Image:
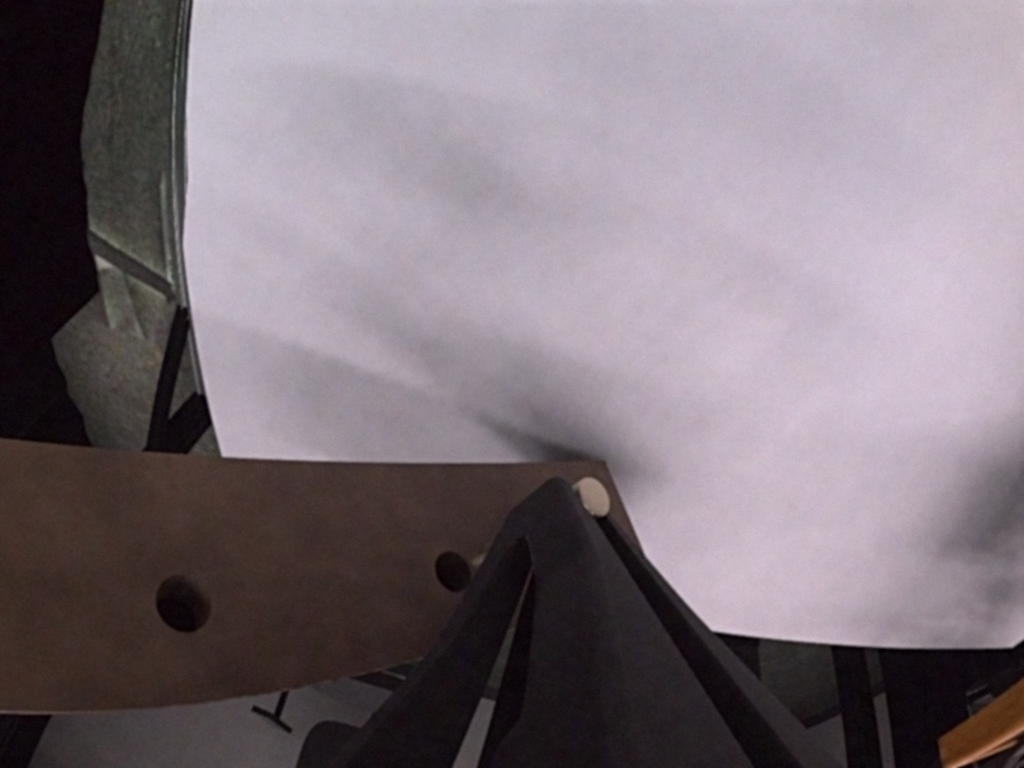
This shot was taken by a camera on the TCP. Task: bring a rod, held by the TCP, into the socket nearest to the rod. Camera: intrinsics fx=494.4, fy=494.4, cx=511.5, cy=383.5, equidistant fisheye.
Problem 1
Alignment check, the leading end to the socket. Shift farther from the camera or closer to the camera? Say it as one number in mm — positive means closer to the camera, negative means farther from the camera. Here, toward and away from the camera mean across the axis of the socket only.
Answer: 0.4

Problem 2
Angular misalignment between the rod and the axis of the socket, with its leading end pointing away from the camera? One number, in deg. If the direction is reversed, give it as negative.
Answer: 5

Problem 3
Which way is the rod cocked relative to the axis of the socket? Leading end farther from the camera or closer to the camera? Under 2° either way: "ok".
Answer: farther

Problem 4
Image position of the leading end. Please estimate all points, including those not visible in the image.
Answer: [477, 558]

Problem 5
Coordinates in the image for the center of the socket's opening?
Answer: [453, 571]

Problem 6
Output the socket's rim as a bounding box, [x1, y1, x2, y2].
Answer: [434, 550, 470, 592]

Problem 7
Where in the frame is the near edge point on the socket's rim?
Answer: [437, 579]

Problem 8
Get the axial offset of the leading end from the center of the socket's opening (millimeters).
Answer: 10.1 mm

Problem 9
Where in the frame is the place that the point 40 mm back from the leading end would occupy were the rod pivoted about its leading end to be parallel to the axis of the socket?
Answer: [604, 491]

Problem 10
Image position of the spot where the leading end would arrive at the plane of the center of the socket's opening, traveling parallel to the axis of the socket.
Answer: [454, 570]
